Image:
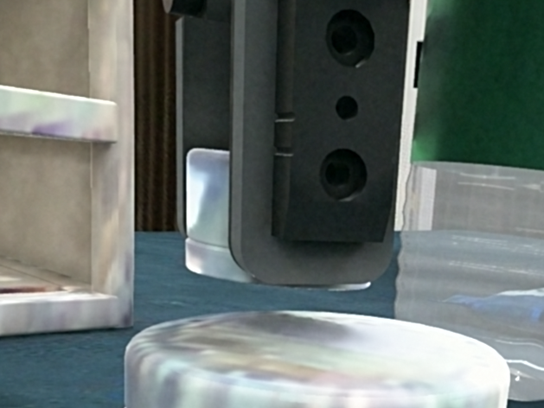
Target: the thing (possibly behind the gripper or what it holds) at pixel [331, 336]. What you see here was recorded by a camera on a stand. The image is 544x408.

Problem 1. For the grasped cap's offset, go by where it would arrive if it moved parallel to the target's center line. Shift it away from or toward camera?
Toward

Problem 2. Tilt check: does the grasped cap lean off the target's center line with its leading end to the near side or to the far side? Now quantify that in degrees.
0 degrees

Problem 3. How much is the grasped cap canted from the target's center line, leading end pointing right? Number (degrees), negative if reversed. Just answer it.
0
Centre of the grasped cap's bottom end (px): (280, 278)
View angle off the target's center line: 78 degrees
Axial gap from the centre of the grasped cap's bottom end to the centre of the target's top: 8 mm
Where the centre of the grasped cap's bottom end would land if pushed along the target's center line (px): (277, 325)
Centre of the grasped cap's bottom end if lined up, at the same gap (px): (334, 287)
